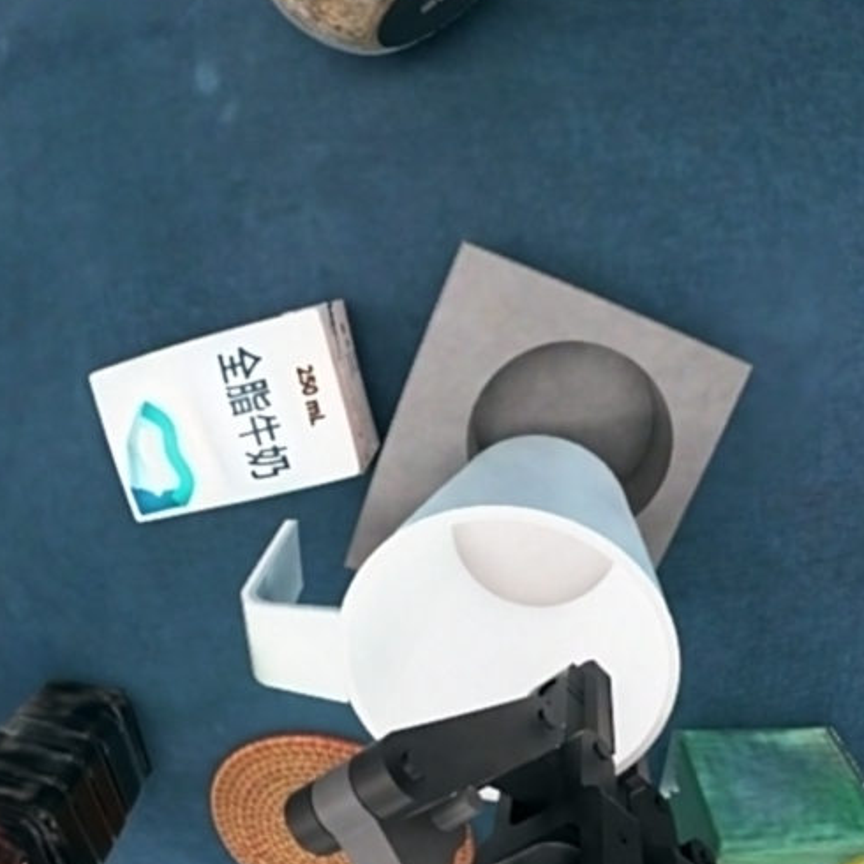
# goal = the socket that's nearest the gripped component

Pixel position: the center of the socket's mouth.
(570, 444)
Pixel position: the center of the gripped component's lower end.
(537, 525)
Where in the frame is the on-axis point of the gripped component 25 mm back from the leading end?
(531, 550)
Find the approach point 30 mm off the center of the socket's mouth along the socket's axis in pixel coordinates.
(578, 469)
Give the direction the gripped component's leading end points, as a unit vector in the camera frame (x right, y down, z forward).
[-0.01, -0.21, 0.98]
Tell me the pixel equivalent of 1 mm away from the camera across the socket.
2.7
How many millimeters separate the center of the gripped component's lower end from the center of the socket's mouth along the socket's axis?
4.6 mm
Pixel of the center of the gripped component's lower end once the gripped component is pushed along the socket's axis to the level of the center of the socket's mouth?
(537, 521)
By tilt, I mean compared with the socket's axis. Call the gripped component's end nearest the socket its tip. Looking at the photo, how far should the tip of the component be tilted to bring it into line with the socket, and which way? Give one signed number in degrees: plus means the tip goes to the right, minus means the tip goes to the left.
-6°
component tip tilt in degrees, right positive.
6
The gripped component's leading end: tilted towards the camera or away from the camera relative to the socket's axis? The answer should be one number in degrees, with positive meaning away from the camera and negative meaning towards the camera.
4
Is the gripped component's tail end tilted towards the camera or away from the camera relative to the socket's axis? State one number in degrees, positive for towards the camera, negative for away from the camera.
4
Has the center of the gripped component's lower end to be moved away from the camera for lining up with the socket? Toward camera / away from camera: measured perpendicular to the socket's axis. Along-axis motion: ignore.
No
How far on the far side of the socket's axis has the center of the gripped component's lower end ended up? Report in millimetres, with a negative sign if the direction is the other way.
26.3
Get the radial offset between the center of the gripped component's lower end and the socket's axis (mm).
31.3
